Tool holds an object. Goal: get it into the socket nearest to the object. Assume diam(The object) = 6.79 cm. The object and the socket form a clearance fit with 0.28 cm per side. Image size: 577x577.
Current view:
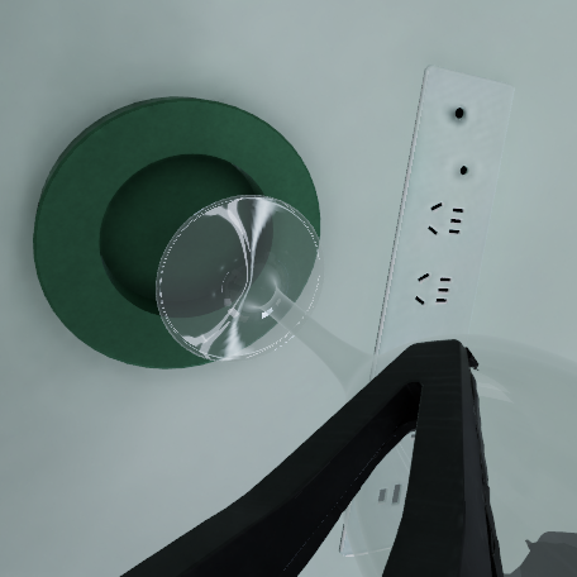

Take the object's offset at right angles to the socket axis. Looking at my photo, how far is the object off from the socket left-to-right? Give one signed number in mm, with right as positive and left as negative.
+13.6 mm

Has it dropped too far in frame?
Yes

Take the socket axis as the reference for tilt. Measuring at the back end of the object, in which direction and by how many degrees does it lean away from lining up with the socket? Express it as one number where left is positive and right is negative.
-3.1°

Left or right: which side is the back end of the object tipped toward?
Right
